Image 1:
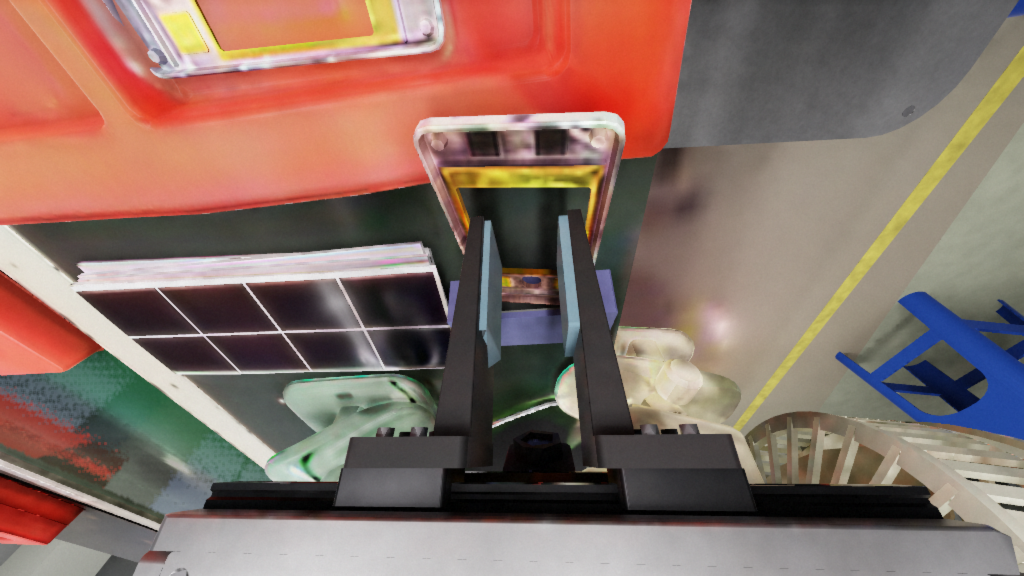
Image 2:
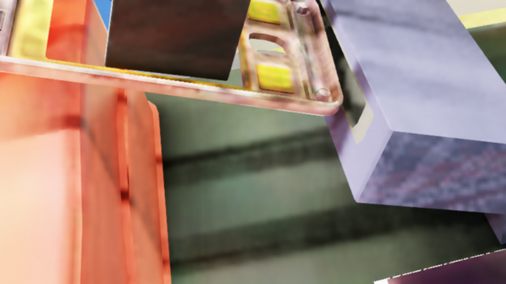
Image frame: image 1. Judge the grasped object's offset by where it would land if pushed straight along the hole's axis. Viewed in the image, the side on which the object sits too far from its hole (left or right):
Right

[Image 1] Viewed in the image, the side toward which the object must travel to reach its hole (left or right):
Left

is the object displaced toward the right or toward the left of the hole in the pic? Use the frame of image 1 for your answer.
toward the right

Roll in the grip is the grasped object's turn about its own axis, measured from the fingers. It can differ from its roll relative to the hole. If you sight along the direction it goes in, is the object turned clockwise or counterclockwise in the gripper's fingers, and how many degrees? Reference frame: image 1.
Clockwise, 6.2 degrees

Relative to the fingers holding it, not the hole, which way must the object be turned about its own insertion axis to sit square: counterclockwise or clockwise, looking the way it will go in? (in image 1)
Counterclockwise

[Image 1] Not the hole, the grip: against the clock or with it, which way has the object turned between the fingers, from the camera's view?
with

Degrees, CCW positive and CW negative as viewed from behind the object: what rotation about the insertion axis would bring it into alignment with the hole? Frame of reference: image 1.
6.6°
